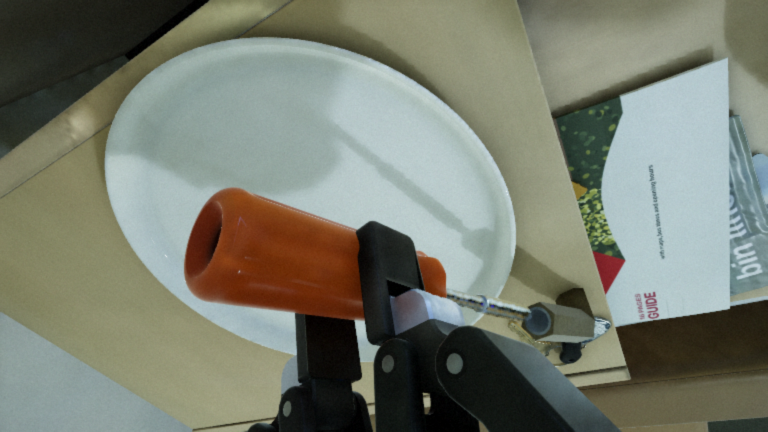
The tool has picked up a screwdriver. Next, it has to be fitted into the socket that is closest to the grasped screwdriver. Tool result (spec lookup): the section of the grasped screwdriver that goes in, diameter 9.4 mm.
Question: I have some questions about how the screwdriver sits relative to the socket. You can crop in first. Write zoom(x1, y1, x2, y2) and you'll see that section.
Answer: zoom(490, 270, 590, 370)
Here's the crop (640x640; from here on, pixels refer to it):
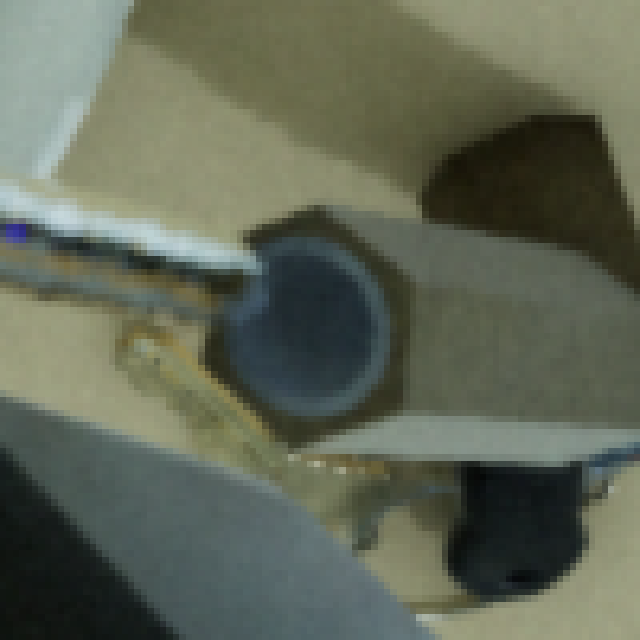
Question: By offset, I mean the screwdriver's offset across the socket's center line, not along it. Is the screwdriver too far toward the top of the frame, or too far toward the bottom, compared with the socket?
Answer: Too far toward the top
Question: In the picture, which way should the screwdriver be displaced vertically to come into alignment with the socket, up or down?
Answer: Down
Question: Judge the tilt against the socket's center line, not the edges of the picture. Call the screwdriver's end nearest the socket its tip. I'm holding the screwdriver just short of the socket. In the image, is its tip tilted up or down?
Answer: Down
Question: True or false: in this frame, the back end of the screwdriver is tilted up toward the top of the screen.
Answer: True
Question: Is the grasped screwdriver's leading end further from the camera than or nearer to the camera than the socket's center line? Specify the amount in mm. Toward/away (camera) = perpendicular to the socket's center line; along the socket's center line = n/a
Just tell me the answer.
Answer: further, 3.6 mm
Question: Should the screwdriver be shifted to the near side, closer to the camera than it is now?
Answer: Yes
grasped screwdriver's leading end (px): (265, 292)
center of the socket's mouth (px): (304, 325)
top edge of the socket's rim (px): (306, 252)
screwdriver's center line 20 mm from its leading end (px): (164, 268)
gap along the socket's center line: 0.3 mm
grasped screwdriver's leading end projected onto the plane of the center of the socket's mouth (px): (267, 292)
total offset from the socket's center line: 4.4 mm
